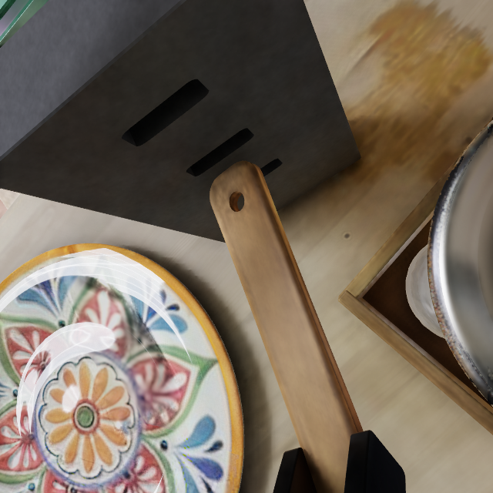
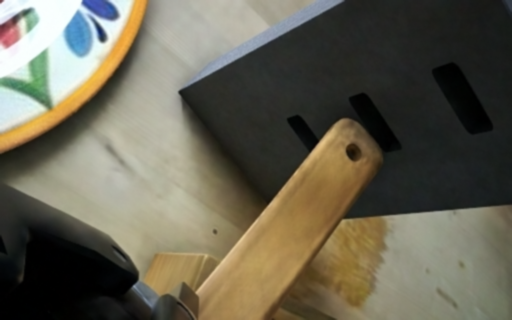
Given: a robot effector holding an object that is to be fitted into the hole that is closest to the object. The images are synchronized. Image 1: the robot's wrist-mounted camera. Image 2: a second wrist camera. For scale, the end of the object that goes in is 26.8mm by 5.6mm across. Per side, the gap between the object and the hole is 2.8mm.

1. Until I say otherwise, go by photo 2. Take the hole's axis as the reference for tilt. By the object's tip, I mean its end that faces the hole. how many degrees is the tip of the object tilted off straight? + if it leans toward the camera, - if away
-7°
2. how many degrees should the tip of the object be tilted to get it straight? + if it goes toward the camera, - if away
+7°
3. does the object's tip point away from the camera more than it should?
yes
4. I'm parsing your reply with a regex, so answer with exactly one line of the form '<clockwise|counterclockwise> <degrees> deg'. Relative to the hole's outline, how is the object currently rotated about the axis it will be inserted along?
counterclockwise 15 deg
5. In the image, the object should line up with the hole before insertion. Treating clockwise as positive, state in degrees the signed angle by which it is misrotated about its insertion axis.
-15°
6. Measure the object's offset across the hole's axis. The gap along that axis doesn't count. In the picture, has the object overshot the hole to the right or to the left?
It has overshot to the left.
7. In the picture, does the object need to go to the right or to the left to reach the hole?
It needs to go to the right.
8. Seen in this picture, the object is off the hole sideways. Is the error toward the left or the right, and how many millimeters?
Toward the left, 0.7 mm
